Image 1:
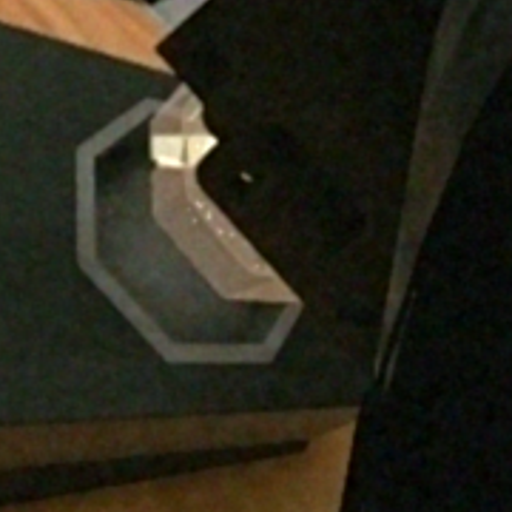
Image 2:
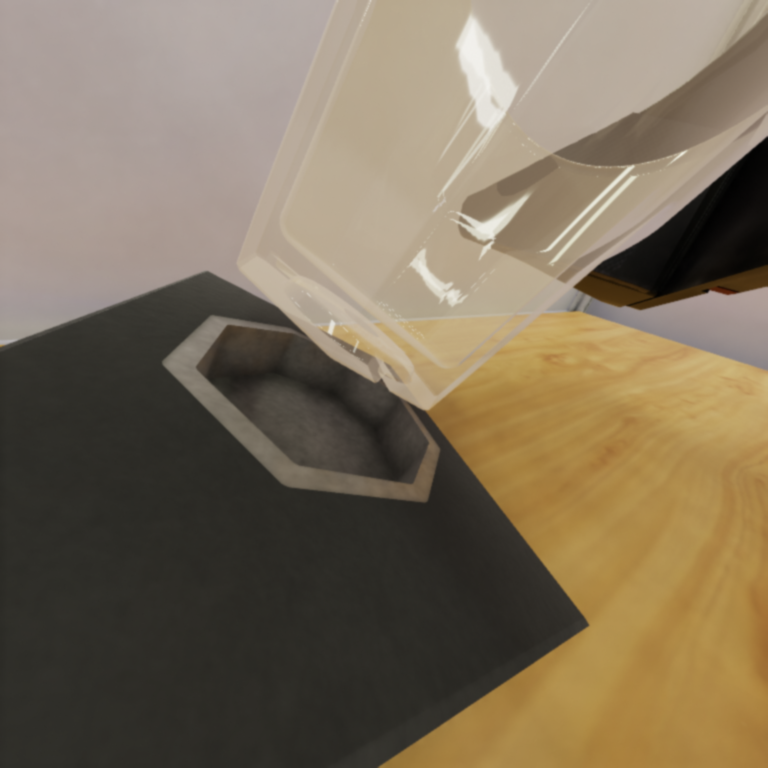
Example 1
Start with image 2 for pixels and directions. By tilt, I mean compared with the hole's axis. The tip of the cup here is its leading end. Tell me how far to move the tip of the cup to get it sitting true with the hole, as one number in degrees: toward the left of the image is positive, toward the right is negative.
-6°

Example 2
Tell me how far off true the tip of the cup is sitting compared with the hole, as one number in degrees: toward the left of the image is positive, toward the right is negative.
6°

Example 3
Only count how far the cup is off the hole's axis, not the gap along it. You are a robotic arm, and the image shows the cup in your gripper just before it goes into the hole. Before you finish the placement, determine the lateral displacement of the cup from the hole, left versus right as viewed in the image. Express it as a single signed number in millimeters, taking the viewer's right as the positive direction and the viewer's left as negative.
-4 mm

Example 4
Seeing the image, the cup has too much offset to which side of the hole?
The left

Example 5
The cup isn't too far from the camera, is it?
Yes, it is.

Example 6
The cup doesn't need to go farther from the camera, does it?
No, it doesn't.

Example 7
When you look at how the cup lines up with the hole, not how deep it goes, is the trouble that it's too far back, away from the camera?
Yes
